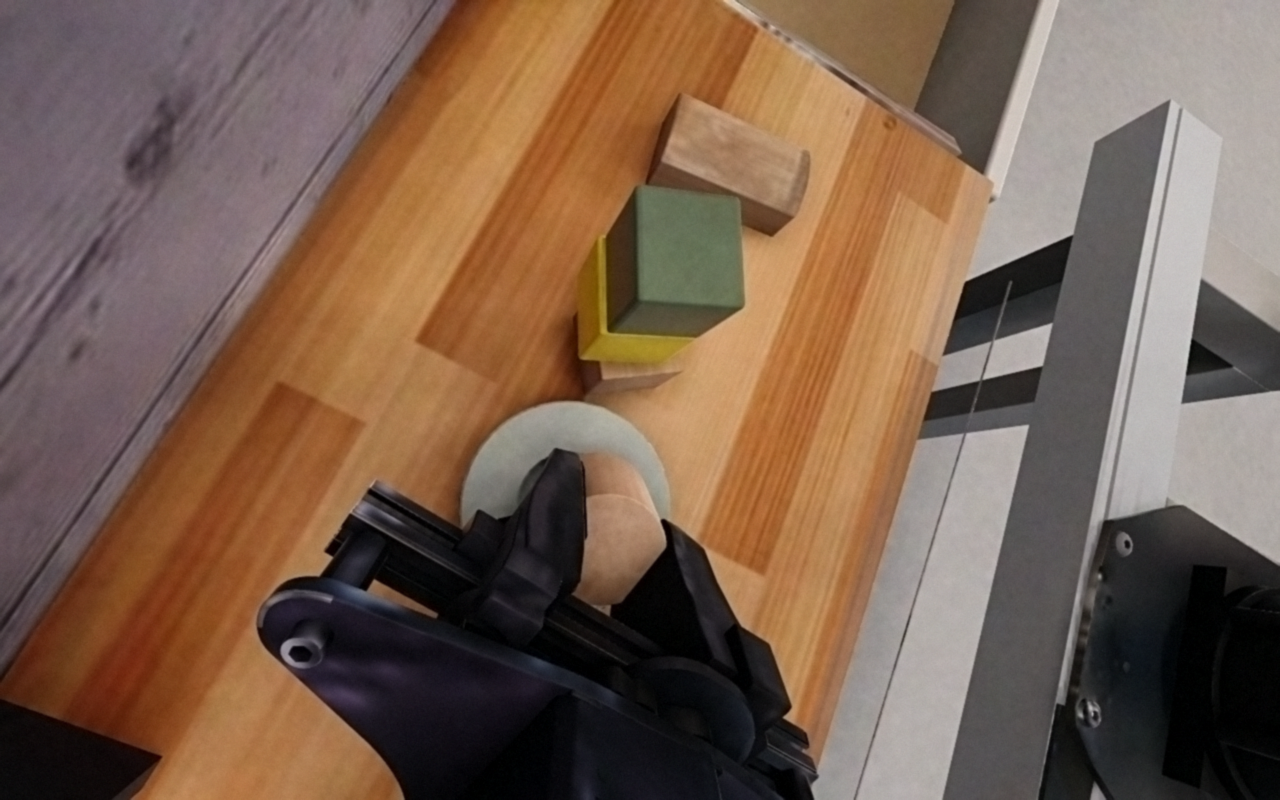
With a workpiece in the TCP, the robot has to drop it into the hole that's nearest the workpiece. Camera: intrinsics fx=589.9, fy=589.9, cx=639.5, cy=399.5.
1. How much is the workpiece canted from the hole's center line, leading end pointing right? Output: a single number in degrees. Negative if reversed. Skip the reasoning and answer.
+8
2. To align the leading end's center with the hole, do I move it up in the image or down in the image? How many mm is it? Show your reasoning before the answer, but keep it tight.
Leading end at (596, 500), hole at (570, 505)
Gap along the axis ≈ 9.7 mm
Pushed straight in, it lands at (588, 500)
Its miss has a component of 4.7 px up in the image
Scale that way ≈ 3.52 px/mm
Offset = 4.7 / 3.52 = 1.3 mm
=> 1.3 mm down
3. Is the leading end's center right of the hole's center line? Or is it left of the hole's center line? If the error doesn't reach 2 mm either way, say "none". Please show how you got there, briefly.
Leading end at (596, 500), hole at (570, 505)
Gap along the axis ≈ 9.7 mm
Pushed straight in, it lands at (588, 500)
Its miss has a component of 18.0 px right
Scale that way ≈ 3.41 px/mm
Offset = 18.0 / 3.41 = 5.3 mm
=> Right
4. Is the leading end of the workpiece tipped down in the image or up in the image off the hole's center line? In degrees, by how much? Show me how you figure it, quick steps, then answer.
Leading end at (596, 500)
20 mm back along its center line: (602, 535)
If it were straight, that would be at (615, 499)
The difference has a component of 35.3 px down in the image
At about 4.2 px/mm, that's 35.3 / 4.2 = 8.4 mm
Its rear end leans asin(8.4 / 20) = 25° that way, so its leading end points up in the image
=> 25° up
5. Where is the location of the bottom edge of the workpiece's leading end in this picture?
(594, 547)
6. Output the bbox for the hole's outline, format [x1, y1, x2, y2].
[516, 451, 623, 561]
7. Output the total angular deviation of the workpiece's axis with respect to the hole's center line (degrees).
26
